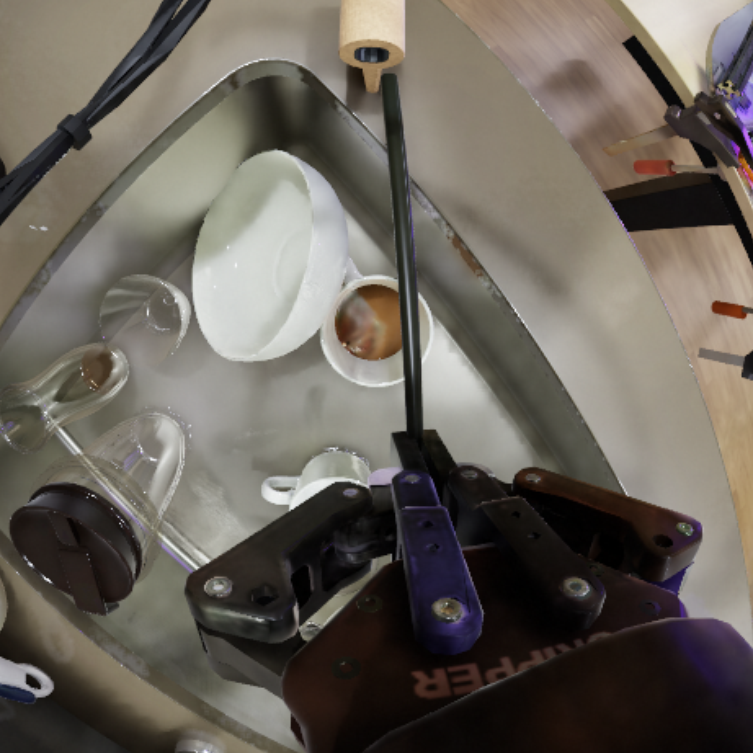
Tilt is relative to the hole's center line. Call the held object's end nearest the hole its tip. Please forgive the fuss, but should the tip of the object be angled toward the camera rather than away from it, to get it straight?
Yes

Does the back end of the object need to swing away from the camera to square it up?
Yes

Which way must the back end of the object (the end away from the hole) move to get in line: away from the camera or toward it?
Away from the camera

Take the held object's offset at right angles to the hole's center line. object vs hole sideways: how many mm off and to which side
8 mm, right

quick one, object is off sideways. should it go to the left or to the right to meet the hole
to the left

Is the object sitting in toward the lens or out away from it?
out

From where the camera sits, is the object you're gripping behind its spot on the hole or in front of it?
Behind

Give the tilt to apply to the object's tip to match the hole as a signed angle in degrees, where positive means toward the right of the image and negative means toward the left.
+5°
